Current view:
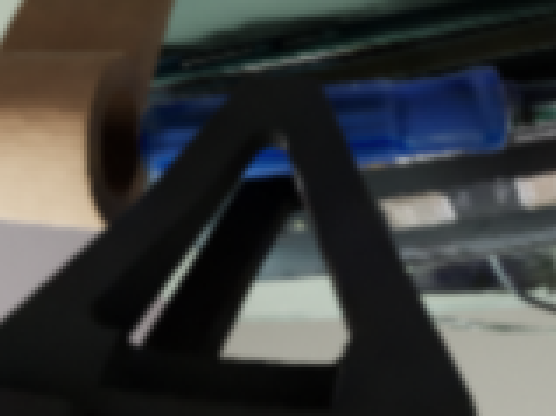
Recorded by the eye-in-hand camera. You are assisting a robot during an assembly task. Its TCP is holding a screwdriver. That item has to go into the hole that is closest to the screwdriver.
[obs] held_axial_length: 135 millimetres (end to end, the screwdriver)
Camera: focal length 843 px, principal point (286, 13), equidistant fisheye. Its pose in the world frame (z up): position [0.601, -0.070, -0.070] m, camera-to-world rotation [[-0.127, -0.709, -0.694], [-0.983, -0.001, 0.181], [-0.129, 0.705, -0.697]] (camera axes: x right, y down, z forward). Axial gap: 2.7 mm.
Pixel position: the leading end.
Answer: (143, 143)
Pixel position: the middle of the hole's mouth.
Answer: (121, 142)
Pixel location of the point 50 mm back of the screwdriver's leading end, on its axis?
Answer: (402, 118)
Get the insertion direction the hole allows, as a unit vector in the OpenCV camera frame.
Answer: [-0.98, 0.00, 0.18]
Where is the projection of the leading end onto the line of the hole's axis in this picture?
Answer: (134, 143)
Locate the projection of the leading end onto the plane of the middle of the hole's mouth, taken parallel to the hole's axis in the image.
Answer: (130, 142)
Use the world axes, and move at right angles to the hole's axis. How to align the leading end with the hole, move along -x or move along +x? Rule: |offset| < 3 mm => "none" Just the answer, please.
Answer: +x
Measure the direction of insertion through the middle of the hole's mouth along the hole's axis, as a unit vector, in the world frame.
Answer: [0.00, 1.00, 0.00]
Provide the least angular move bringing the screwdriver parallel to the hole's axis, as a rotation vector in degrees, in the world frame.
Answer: [-9, 0, 0]
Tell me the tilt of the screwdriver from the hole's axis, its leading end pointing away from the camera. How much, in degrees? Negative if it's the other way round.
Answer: -5.1
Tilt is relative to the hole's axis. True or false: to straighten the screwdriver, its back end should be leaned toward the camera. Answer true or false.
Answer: true
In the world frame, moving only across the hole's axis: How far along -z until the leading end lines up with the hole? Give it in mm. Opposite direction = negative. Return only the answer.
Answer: -2.8
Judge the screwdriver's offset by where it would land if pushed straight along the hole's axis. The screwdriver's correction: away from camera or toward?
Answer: Toward the camera.
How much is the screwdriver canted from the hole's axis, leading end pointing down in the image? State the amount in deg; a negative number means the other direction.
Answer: +7.1
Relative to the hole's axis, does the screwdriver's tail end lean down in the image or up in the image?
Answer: Up
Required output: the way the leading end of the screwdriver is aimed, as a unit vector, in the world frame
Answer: [0.00, 0.99, 0.15]
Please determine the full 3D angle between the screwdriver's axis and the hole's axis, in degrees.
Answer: 8.8 deg
